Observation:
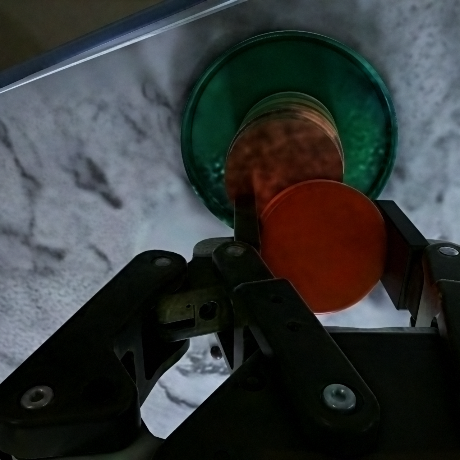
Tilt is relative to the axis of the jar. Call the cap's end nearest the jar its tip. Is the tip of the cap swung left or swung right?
It's swung left.
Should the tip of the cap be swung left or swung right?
It should be swung right.
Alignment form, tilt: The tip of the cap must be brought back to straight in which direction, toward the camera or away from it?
The tip must be brought back 14° toward the camera.
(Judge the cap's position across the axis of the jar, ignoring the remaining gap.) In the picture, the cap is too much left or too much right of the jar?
Too much right
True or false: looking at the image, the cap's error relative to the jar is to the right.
True
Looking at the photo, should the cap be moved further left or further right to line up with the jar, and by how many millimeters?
Further left, 10 mm
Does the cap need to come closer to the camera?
Yes.
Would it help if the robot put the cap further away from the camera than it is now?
No
